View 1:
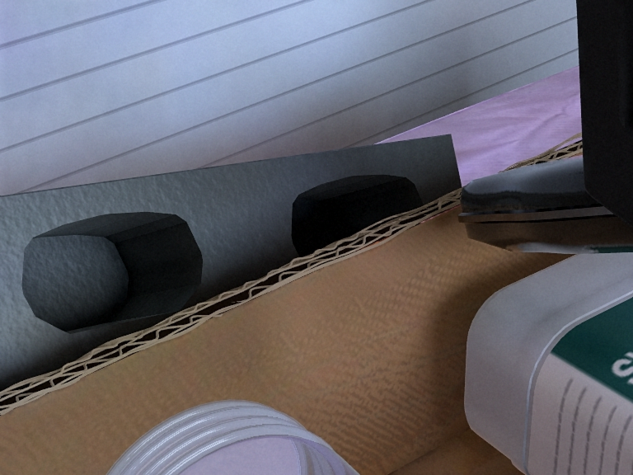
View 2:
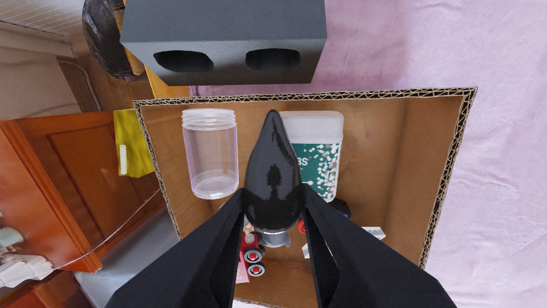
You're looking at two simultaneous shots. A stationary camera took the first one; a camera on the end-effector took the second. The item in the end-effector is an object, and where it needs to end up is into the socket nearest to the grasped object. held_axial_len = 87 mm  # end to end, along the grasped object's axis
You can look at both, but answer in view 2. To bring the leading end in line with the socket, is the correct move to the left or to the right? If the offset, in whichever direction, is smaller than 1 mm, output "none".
none
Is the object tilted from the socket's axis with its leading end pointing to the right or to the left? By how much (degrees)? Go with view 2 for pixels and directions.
1.0° right
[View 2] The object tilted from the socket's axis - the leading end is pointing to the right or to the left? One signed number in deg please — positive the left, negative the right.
-1.0
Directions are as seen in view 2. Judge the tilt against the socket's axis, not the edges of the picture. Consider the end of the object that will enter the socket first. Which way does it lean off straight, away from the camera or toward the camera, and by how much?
Toward the camera, 4.2°
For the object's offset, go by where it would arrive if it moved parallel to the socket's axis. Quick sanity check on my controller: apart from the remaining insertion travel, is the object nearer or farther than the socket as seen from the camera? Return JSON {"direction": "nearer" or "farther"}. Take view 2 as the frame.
{"direction": "farther"}
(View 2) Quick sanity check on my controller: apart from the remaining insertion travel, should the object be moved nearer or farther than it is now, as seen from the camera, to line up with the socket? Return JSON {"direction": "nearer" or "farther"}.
{"direction": "nearer"}
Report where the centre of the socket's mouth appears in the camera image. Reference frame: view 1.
[361, 222]
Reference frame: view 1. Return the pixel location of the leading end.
[466, 215]
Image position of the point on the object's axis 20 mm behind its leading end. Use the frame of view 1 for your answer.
[532, 207]
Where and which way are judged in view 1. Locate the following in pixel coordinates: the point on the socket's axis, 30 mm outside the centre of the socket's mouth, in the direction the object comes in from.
[442, 203]
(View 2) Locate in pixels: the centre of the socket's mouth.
[272, 60]
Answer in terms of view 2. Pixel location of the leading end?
[273, 109]
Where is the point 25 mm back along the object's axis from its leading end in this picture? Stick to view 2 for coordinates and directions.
[273, 143]
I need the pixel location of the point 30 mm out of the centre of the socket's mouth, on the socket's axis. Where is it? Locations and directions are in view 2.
[273, 98]
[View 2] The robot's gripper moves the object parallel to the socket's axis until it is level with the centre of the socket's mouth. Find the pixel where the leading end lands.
[272, 63]
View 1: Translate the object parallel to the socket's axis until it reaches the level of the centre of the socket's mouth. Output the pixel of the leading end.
[363, 237]
